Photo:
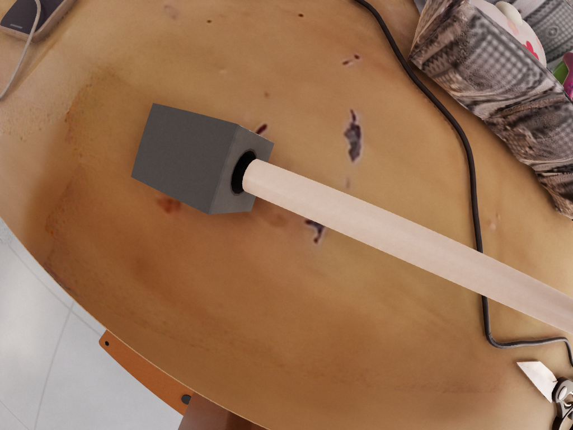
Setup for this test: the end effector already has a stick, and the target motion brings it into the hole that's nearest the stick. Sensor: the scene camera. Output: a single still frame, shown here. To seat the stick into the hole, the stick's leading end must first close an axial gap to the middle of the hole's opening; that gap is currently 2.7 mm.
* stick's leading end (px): (251, 175)
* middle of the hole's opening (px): (244, 172)
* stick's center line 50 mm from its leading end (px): (407, 235)
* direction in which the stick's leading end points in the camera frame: [-0.89, -0.36, 0.28]
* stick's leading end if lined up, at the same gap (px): (251, 175)
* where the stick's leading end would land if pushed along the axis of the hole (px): (244, 172)
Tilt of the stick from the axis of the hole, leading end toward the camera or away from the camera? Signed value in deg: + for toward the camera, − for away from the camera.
0
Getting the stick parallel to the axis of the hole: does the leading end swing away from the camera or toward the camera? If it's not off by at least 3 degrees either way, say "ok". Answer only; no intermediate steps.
ok
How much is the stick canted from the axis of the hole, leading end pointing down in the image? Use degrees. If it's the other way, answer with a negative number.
0
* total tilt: 0 degrees
